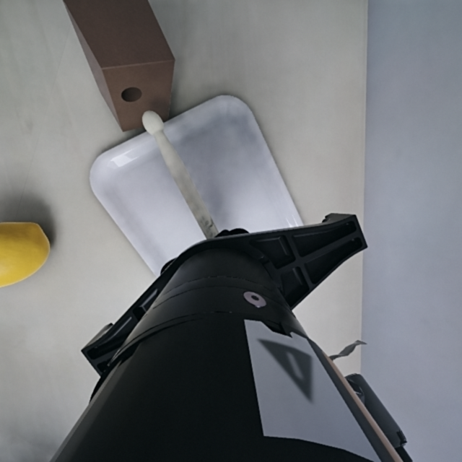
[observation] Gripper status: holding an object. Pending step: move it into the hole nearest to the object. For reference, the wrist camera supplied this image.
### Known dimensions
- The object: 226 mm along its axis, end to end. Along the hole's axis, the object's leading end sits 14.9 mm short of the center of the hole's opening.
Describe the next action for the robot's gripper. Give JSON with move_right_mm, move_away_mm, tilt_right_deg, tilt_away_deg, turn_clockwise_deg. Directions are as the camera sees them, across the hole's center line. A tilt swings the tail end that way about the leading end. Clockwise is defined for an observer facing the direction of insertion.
{"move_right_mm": -4.4, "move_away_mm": 0.2, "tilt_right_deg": 0, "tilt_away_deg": -4, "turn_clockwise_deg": 0}
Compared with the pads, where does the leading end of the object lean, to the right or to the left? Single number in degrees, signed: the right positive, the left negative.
0
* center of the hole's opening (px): (131, 94)
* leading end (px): (147, 112)
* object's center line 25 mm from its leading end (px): (163, 143)
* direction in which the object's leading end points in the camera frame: [-0.42, -0.86, -0.27]
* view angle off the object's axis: 65°
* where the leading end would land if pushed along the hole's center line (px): (136, 92)
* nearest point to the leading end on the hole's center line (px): (142, 114)
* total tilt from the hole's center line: 4°
